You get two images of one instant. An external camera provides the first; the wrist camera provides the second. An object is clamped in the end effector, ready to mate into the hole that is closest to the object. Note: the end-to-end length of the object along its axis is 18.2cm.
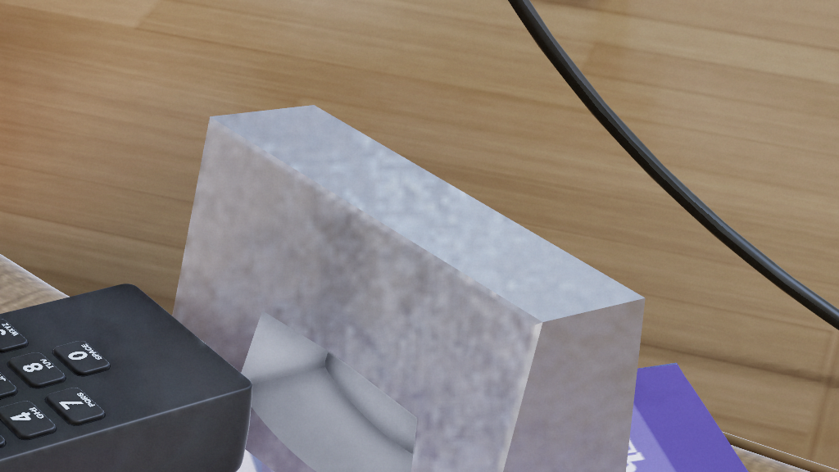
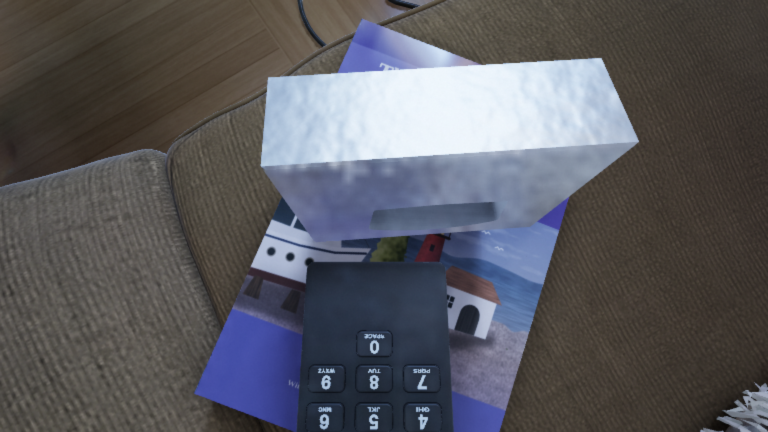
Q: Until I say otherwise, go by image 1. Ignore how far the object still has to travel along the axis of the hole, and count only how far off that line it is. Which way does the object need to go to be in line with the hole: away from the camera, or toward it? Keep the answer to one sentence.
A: It needs to go toward the camera.

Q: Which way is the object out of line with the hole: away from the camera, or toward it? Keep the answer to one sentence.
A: It is out of line away from the camera.

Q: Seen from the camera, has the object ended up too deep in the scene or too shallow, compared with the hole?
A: Too deep

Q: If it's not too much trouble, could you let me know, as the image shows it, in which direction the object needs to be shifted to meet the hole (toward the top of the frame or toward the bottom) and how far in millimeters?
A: Toward the bottom of the frame, 12.2 mm

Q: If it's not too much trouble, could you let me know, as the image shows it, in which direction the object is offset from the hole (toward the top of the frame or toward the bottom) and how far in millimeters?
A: Toward the top of the frame, 12.2 mm

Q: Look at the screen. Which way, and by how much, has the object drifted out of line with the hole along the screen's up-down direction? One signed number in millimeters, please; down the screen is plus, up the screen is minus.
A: -12.2 mm

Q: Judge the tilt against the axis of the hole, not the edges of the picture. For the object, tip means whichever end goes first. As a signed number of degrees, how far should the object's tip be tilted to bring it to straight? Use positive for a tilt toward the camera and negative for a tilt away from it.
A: -7°

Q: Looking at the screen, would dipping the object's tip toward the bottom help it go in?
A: Yes

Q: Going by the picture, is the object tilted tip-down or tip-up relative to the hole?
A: tip-up

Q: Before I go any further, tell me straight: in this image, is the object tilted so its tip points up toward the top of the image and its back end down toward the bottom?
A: Yes
